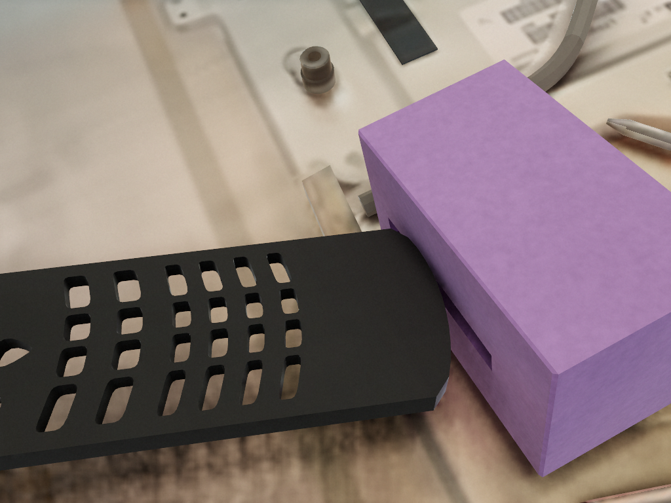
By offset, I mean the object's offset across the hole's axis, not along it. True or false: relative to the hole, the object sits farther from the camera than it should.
False
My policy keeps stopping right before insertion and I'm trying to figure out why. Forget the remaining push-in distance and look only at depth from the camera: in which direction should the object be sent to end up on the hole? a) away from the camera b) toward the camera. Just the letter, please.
a
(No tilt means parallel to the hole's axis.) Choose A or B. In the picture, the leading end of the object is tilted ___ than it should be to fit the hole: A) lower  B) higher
A
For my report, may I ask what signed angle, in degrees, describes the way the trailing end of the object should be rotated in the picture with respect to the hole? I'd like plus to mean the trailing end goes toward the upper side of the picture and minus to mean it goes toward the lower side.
-20.0°
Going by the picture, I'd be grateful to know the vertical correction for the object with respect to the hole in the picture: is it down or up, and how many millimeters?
Up, 4.7 mm
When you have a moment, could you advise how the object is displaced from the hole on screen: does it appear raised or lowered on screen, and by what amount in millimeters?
Lowered, 4.7 mm
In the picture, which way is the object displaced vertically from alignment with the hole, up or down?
Down
